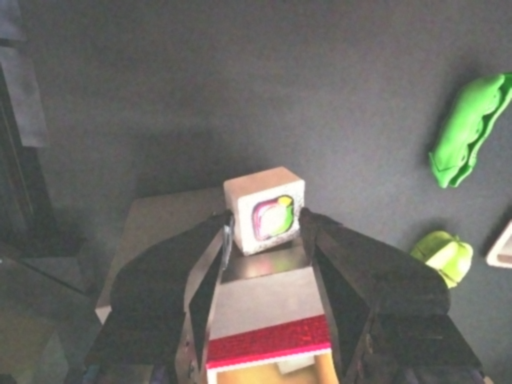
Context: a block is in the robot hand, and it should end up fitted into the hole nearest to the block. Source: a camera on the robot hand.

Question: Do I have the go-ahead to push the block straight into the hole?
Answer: Not yet. Roll the block 14° clockwise, as seen from its back end. Then guide it straight in.
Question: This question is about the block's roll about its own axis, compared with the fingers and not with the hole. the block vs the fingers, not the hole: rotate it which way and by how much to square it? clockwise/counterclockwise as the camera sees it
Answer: clockwise, 26°
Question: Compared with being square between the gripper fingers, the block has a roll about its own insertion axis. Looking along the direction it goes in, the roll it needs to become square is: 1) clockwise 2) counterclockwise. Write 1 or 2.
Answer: 1
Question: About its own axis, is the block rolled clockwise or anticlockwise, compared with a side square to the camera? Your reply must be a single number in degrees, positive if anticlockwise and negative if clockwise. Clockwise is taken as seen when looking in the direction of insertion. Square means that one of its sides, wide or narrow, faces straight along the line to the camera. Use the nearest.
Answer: 26
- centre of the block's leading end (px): (266,236)
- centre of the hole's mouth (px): (265,238)
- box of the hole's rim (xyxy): [230, 221, 304, 258]
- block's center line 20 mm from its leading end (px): (264,206)
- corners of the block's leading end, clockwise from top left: (230,236), (284,218), (302,236), (244,257)
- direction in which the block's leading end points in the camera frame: [0.05, 0.87, 0.49]
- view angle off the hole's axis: 51°
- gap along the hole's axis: 1.8 mm
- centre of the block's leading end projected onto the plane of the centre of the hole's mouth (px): (266,238)
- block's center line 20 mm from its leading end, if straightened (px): (264,207)
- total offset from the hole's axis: 0.5 mm
